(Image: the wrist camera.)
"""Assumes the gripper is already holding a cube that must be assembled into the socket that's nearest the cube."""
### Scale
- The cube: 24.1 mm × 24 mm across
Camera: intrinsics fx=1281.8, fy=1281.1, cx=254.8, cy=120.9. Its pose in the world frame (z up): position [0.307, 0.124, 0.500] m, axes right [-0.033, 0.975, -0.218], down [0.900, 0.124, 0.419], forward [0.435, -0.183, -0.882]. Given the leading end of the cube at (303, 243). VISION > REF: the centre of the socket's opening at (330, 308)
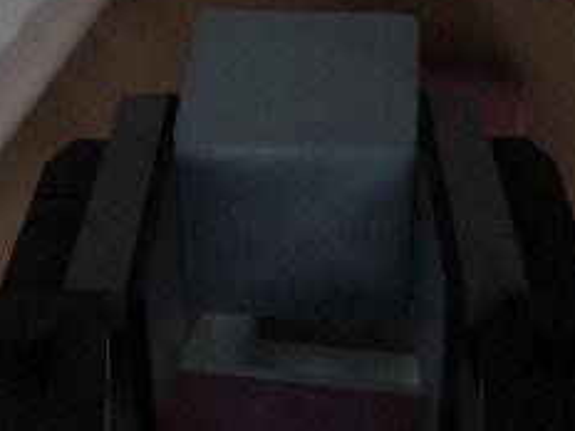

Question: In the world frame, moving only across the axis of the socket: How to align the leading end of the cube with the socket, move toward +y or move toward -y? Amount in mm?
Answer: 3 mm +y

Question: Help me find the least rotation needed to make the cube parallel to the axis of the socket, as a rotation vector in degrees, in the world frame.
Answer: [1, -13, 3]

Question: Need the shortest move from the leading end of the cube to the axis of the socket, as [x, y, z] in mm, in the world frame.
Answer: [-0.2, 3.0, 0.1]

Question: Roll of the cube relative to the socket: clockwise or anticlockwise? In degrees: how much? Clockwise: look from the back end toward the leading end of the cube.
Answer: 7 degrees anticlockwise

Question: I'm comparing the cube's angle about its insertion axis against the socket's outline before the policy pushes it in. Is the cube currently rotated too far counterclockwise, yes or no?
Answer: Yes.

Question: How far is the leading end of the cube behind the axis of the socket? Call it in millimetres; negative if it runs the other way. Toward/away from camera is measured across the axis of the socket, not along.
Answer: +1

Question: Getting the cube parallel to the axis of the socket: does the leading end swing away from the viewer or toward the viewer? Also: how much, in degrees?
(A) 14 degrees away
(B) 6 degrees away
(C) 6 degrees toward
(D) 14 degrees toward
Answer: D

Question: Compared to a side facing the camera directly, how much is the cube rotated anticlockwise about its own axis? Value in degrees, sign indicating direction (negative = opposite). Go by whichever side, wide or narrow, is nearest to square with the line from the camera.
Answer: -5

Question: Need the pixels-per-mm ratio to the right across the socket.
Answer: 8.6

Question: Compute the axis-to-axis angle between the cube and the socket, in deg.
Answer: 14
